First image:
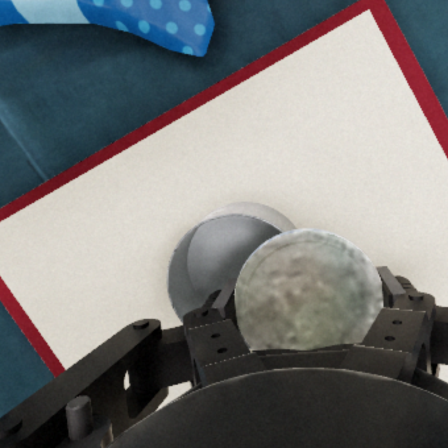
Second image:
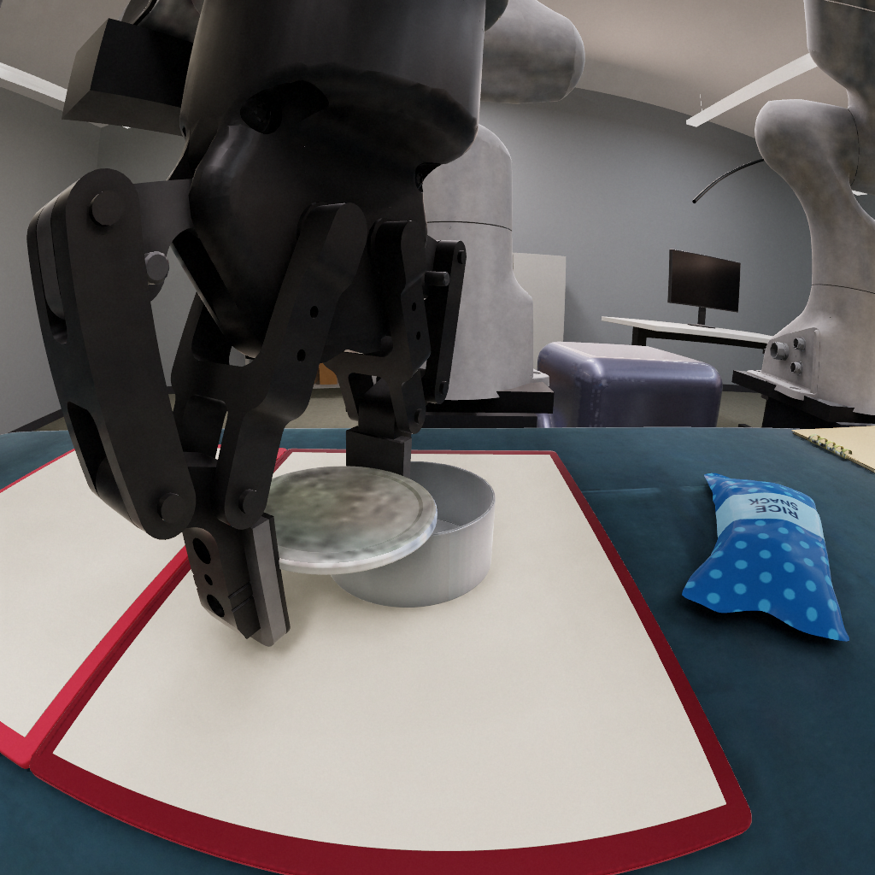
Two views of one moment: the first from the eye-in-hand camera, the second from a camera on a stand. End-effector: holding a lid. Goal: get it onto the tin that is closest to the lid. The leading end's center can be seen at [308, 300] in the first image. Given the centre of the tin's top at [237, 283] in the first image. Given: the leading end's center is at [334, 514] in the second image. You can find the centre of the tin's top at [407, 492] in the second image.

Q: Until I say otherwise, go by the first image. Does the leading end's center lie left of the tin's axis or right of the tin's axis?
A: right

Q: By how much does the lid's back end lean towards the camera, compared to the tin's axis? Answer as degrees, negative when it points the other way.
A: 2
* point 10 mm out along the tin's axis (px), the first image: [233, 294]
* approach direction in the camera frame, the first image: [0.01, -0.14, 0.99]
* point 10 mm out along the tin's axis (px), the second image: [406, 463]
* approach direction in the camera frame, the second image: [0.00, 0.95, 0.31]
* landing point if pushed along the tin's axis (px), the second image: [334, 522]
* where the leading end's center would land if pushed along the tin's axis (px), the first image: [308, 297]
